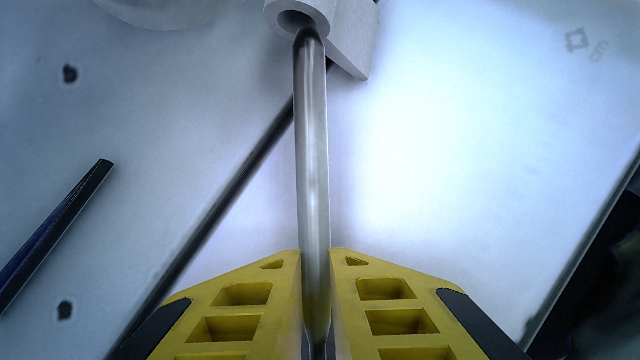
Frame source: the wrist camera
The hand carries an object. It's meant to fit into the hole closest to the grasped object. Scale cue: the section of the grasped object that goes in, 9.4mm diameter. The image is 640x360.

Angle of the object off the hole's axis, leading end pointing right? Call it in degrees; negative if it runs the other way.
-14

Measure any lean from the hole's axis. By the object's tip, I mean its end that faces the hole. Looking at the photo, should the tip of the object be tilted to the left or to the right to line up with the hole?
To the right.

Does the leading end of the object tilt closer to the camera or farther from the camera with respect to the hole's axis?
Closer

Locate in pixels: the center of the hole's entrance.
[296, 23]

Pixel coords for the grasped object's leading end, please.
[307, 30]

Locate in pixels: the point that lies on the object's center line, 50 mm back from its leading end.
[313, 204]

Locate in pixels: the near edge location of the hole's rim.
[299, 10]

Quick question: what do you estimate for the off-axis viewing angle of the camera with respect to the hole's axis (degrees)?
58°

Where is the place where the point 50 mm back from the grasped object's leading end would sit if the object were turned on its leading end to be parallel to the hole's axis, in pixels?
[272, 202]

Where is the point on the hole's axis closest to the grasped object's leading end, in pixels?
[295, 28]

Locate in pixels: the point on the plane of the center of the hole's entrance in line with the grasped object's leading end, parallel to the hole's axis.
[308, 25]

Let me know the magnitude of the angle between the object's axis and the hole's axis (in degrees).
15°
